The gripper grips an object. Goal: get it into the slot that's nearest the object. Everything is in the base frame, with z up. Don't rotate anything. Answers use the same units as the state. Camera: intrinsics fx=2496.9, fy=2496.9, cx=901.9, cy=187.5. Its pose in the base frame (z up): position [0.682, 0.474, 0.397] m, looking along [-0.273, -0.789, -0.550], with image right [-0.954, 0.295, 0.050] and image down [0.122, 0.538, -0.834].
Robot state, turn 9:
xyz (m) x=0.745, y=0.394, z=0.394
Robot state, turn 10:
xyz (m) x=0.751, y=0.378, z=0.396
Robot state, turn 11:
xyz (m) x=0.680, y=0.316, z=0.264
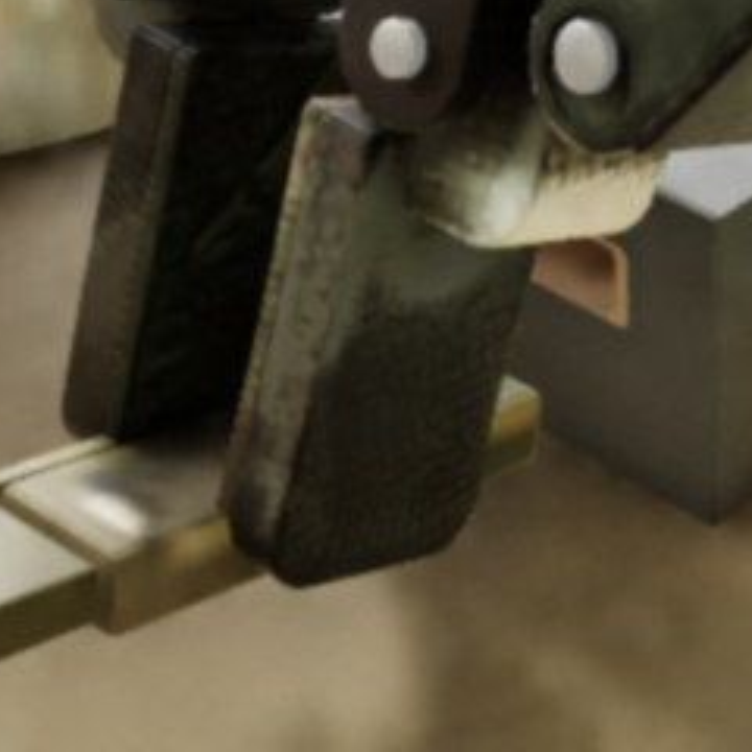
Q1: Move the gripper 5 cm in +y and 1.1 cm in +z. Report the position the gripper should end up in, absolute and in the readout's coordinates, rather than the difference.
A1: x=0.680, y=0.366, z=0.275
